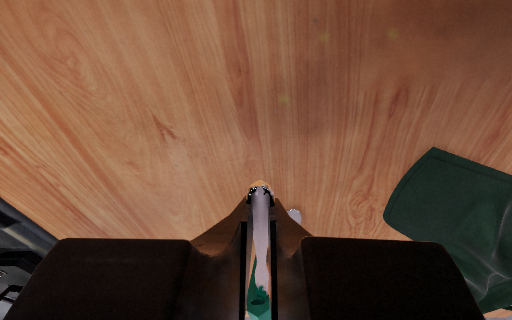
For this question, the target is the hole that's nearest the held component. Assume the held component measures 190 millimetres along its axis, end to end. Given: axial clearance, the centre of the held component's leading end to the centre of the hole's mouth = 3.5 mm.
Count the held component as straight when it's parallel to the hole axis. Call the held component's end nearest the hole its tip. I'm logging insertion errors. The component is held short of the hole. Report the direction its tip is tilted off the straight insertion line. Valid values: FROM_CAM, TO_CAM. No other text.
FROM_CAM

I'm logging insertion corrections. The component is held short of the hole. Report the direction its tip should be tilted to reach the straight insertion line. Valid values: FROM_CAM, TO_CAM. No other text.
TO_CAM

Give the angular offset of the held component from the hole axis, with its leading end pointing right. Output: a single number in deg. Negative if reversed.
-4.4

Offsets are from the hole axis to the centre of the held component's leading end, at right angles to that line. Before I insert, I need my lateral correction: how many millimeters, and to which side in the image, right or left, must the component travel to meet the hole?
5.4 mm, left

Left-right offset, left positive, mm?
-5.4 mm

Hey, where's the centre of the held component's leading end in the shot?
x=262, y=298

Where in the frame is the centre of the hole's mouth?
x=257, y=302

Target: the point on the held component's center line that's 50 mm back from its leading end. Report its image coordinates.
x=262, y=282

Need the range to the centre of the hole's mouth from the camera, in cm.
29.2 cm

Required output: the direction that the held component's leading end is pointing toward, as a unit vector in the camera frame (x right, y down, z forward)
[0.02, 0.70, 0.71]

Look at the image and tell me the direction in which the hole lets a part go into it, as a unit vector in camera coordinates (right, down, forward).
[0.11, 0.72, 0.68]

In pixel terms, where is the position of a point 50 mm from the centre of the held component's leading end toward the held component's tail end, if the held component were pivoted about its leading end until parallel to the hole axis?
x=256, y=280

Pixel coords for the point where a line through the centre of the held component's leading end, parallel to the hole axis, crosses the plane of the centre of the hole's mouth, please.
x=262, y=299
